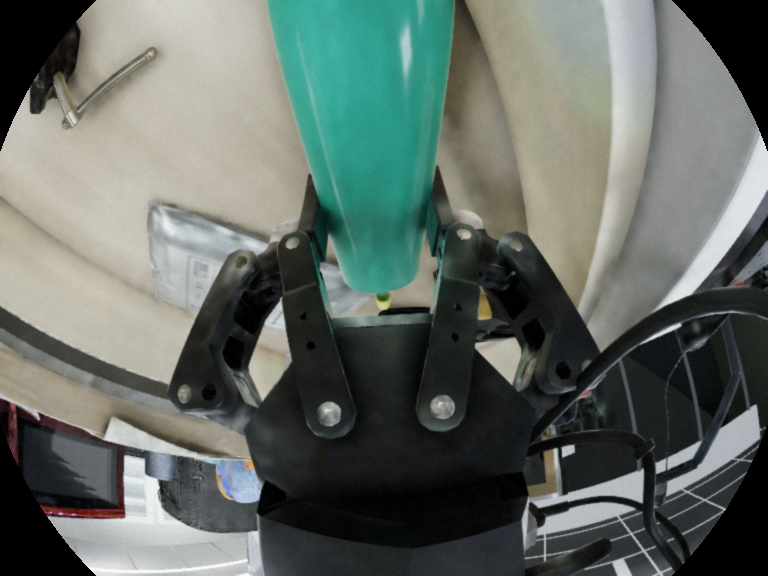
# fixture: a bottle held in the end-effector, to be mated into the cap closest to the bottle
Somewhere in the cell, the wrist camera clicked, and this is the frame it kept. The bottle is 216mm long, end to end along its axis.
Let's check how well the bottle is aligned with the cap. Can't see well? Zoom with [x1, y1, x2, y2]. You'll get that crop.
[320, 240, 420, 340]
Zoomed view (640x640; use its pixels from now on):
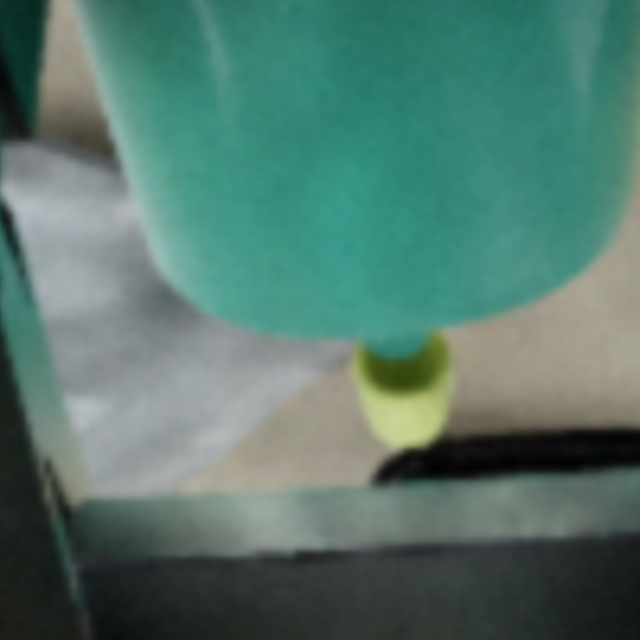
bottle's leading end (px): (394, 323)
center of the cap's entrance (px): (402, 357)
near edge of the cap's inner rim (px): (406, 393)
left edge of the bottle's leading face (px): (355, 327)
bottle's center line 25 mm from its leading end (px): (386, 215)
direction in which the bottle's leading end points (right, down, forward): [0.02, 0.43, 0.90]
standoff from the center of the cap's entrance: 15 mm

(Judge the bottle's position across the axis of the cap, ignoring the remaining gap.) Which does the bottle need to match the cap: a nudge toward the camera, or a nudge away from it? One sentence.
It needs a nudge away from the camera.

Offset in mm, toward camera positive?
4 mm

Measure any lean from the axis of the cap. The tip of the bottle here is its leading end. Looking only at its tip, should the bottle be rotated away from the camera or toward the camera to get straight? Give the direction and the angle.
Toward the camera, 6.0°

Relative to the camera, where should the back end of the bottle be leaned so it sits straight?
Away from the camera

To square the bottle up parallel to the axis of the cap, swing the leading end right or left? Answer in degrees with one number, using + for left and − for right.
-0.8
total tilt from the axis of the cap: 6.1 deg
